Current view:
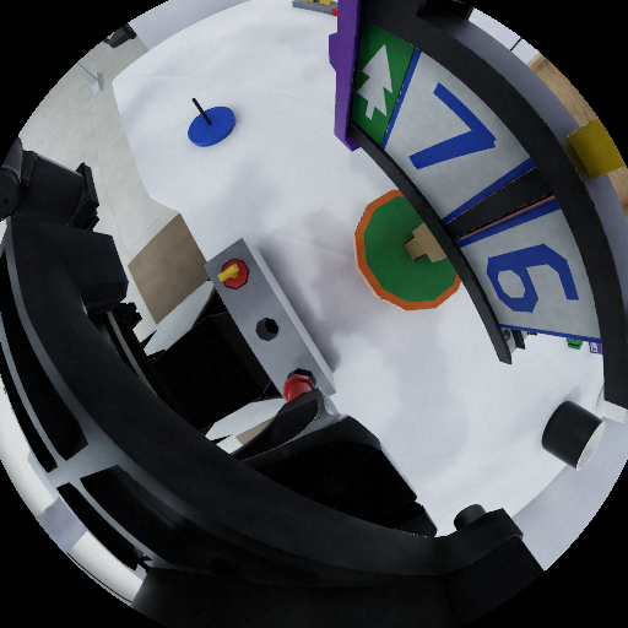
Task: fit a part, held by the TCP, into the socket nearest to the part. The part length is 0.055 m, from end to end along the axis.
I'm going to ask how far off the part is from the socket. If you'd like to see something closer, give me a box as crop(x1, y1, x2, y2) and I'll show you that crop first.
crop(230, 310, 360, 440)
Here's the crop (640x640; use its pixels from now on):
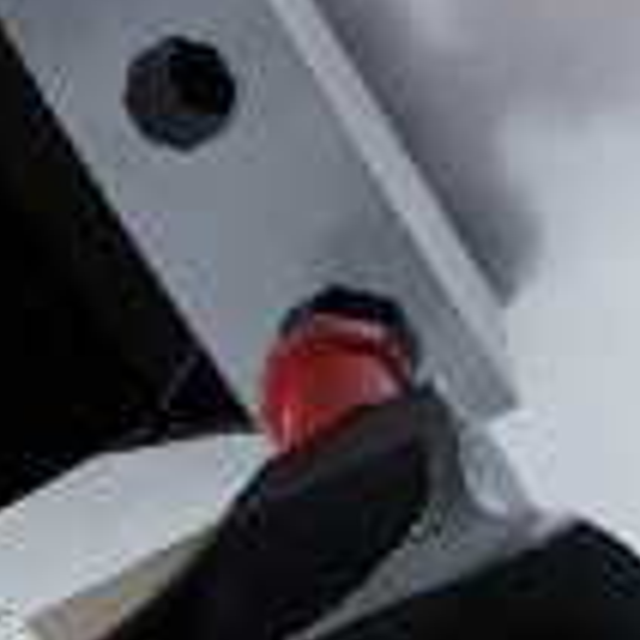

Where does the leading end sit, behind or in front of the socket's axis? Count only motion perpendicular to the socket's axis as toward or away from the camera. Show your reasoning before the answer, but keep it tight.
Leading end at [332, 386], socket at [347, 358]
Gap along the axis ≈ 20.7 mm
Pushed straight in, it lands at [343, 331]
Its miss has a component of 25.8 px toward the viewer
Scale that way ≈ 6.23 px/mm
Offset = 25.8 / 6.23 = 4.1 mm
So: in front
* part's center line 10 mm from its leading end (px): [342, 408]
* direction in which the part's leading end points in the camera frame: [-0.18, 0.03, 0.98]
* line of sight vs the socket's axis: 22°
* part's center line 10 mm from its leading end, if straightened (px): [326, 418]
